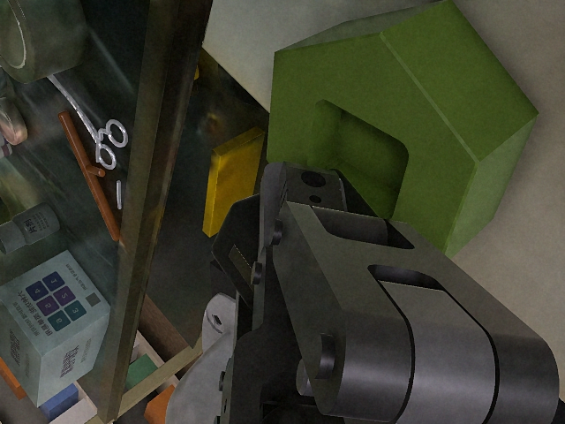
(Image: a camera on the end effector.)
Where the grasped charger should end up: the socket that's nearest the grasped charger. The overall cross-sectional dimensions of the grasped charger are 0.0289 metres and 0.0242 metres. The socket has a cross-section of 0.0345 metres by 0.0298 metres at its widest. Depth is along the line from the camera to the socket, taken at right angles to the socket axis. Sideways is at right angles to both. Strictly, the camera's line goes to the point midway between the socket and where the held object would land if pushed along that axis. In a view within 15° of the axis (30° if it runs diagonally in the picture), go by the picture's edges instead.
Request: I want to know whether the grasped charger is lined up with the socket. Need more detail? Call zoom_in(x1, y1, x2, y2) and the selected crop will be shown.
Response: zoom_in(160, 40, 510, 390)
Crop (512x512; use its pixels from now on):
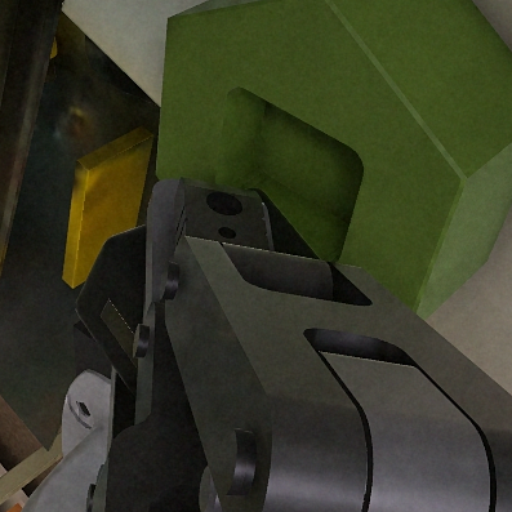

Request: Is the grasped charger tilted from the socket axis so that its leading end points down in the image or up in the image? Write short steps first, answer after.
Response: Leading end at [278, 264]
30 mm back along its center line: [171, 311]
If it were straight, that would be at [180, 337]
The difference has a component of 26.4 px up in the image
At about 5.28 px/mm, that's 26.4 / 5.28 = 5.0 mm
Its tail end leans asin(5.0 / 30) = 10° that way, so its leading end points down in the image
Answer: Down

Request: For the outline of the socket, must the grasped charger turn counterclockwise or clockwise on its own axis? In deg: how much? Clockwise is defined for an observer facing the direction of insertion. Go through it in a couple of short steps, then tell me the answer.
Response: Across its leading end, its midline runs from [239, 216] to [319, 314]
Matched to the socket, that would run from [233, 229] to [326, 301]
So it's rolled about 16° clockwise
Answer: 16 degrees counterclockwise

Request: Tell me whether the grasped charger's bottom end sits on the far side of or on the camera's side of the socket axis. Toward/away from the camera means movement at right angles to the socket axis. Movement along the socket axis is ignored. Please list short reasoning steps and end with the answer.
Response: Leading end at [278, 264], socket at [283, 177]
Gap along the axis ≈ 6.8 mm
Pushed straight in, it lands at [297, 249]
Its miss has a component of 29.8 px away from the camera
Scale that way ≈ 3.22 px/mm
Offset = 29.8 / 3.22 = 9.3 mm
Answer: Far side

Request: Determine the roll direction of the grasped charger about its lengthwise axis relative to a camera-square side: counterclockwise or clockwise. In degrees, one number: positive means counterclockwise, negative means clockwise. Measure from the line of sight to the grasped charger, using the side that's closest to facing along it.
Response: +21

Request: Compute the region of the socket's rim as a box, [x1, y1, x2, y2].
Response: [213, 79, 368, 272]

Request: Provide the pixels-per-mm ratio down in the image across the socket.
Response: 4.8

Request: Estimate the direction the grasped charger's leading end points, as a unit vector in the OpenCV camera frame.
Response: [0.74, -0.29, 0.61]
